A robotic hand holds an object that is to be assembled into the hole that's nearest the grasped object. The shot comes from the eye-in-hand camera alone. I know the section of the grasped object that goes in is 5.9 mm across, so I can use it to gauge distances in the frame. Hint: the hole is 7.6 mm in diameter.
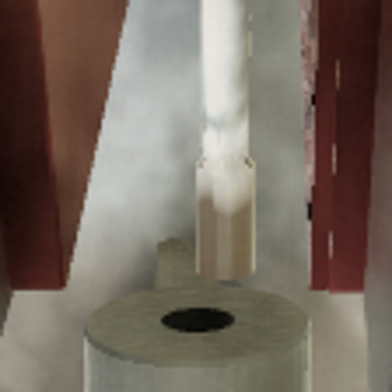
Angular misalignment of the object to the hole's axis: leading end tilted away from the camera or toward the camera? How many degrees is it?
1° away
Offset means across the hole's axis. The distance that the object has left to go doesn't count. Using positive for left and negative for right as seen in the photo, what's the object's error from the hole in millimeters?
-2.8 mm
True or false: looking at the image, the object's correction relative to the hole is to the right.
False
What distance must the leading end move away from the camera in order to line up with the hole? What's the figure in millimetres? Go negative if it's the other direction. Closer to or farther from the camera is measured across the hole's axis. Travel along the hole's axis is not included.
2.1
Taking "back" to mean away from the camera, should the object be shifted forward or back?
back
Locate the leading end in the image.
(225, 270)
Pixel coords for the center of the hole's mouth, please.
(198, 319)
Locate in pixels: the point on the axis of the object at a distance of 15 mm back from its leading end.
(225, 126)
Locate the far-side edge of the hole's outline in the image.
(198, 307)
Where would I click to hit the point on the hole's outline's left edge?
(160, 320)
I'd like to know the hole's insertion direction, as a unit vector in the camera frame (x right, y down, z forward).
[-0.01, 0.99, 0.16]
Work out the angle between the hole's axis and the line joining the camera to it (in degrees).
71
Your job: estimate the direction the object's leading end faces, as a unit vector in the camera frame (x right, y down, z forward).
[-0.01, 0.99, 0.17]
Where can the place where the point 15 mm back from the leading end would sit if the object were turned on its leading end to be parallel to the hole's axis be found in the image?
(225, 125)
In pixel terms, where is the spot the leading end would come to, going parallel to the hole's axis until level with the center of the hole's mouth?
(225, 326)
